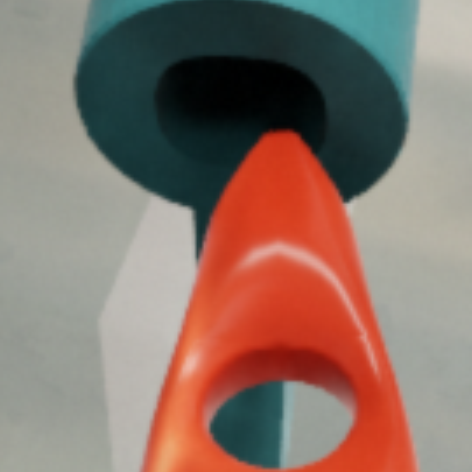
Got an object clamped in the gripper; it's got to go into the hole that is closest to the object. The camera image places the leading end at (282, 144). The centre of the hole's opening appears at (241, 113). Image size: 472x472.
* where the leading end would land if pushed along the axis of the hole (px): (282, 139)
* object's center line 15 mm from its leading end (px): (281, 296)
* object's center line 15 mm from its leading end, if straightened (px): (262, 296)
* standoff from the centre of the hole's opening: 0.5 mm
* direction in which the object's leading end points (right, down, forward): [-0.06, -0.81, 0.58]
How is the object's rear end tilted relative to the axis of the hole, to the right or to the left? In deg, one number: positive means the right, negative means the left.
5
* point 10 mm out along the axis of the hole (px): (226, 213)
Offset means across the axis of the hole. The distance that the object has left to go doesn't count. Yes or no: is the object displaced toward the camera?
No
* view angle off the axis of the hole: 48°
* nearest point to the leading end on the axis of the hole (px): (240, 118)
